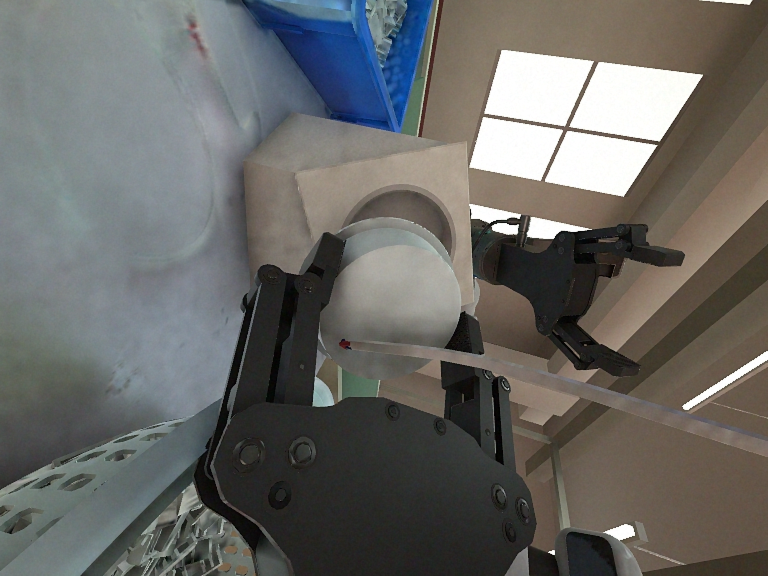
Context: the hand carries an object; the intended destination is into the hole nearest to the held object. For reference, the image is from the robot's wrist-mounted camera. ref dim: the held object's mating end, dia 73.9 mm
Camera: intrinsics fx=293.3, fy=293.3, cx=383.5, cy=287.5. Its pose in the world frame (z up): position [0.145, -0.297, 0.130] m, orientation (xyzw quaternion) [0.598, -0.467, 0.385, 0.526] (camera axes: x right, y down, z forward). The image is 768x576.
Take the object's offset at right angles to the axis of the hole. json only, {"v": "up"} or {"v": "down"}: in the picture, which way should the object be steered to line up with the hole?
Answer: {"v": "up"}
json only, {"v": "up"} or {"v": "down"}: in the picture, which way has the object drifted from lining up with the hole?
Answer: {"v": "down"}
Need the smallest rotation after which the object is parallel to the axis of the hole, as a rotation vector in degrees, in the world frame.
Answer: [0, 0, -1]
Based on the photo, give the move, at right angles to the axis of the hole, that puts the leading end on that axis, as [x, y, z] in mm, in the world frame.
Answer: [16.7, -9.9, 23.8]
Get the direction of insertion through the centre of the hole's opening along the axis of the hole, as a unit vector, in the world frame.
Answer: [0.22, -0.83, -0.50]
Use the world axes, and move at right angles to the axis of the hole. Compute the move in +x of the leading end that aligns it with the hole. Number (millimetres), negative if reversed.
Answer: 17
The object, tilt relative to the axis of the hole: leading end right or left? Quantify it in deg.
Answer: 1° right
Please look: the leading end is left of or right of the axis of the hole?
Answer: left
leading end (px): (381, 298)
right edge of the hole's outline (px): (451, 246)
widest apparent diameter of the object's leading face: 162 px
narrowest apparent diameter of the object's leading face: 143 px
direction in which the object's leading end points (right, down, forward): [-0.28, -0.35, 0.89]
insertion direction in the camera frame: [-0.29, -0.34, 0.89]
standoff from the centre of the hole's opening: 58 mm
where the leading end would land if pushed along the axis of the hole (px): (355, 264)
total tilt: 1°
